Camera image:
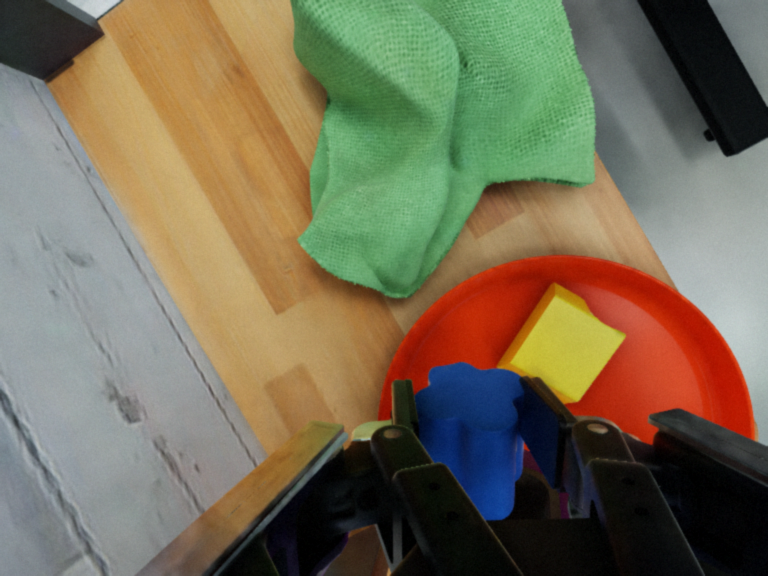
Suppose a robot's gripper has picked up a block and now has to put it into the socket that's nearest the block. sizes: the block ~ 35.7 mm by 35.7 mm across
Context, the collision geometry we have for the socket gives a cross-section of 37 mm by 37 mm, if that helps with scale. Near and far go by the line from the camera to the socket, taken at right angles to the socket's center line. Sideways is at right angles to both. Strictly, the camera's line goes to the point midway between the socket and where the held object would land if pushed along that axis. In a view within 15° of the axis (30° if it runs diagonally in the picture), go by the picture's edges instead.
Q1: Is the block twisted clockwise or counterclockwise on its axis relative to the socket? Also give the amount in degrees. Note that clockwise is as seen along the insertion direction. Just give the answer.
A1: 7.9° clockwise

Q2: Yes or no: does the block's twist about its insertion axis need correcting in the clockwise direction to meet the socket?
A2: No

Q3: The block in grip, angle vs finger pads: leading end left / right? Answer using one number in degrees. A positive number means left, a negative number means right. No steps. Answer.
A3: -3.4

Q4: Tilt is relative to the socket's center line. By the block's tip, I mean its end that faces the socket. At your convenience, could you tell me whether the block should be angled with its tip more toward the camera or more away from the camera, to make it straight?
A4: Toward

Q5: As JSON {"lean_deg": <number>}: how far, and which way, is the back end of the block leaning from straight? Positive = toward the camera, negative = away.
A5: {"lean_deg": 11.6}

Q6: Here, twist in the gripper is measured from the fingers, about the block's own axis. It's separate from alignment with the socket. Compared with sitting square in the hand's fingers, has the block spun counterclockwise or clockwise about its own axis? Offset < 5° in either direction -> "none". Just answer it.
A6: clockwise

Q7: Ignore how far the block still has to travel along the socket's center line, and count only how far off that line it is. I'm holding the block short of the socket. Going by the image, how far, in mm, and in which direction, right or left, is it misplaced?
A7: 12.4 mm, left

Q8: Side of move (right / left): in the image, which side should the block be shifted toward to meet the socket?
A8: Right

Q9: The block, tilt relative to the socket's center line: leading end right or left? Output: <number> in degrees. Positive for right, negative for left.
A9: 8.8

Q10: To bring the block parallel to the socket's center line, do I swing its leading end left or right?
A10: left
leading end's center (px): (470, 476)
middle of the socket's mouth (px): (500, 494)
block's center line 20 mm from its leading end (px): (470, 436)
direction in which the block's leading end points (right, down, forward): [0.08, 0.91, 0.41]
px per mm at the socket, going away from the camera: 1.6
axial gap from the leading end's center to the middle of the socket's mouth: 5.8 mm
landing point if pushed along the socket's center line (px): (467, 489)
